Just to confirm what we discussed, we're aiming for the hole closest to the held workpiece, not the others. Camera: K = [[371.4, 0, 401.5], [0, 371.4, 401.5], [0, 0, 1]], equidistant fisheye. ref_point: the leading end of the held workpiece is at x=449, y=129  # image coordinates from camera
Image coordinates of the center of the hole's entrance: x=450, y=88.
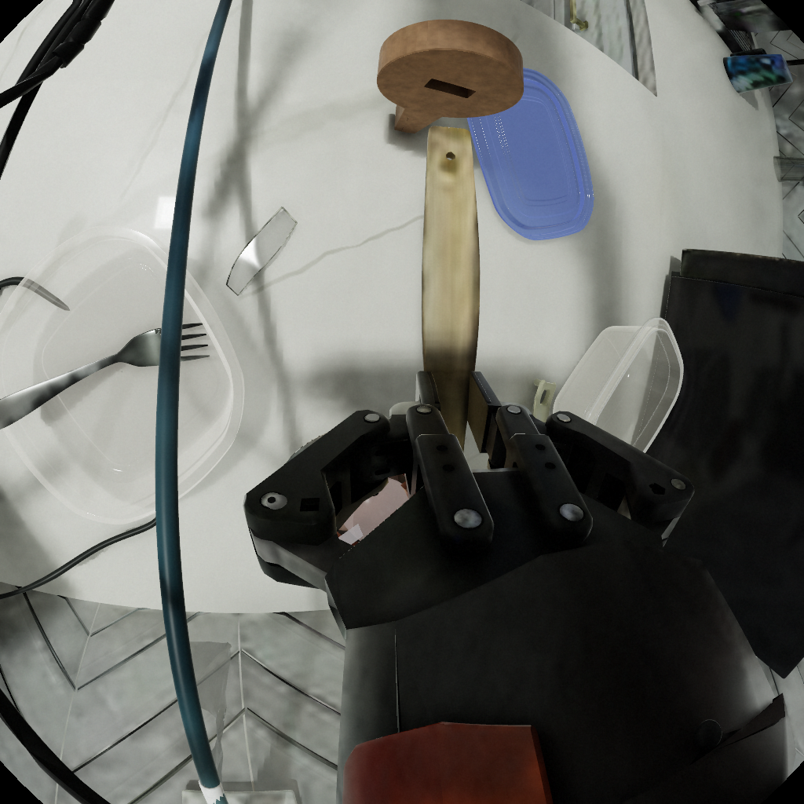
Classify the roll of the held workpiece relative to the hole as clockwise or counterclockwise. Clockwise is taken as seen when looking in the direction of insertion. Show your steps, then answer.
Across its leading end, its midline runs from x=430, y=127 to x=468, y=132
Matched to the hole, that would run from x=431, y=124 to x=466, y=134
So it's rolled about 17° counterclockwise
Final answer: counterclockwise

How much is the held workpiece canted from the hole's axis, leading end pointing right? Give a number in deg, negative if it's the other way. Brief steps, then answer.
Leading end at x=449, y=129
50 mm back along its center line: x=447, y=211
If it were straight, that would be at x=444, y=216
The difference has a component of 2.3 px right
At about 2.04 px/mm, that's 2.3 / 2.04 = 1.1 mm
Its rear end leans asin(1.1 / 50) = 1° that way, so its leading end points left
Final answer: -1

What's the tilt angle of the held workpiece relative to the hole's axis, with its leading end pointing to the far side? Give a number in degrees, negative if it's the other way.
11

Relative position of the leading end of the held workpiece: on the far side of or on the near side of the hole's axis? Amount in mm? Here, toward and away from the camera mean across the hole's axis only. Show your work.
Leading end at x=449, y=129, hole at x=450, y=88
Gap along the axis ≈ 30.2 mm
Pushed straight in, it lands at x=451, y=84
Its miss has a component of 4.3 px to the near side
Scale that way ≈ 0.86 px/mm
Offset = 4.3 / 0.86 = 5.0 mm
Final answer: 5.0 mm to the near side
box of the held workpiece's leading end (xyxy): [429, 124, 469, 135]
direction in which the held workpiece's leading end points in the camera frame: [0.06, -0.99, -0.11]
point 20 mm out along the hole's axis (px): x=448, y=117
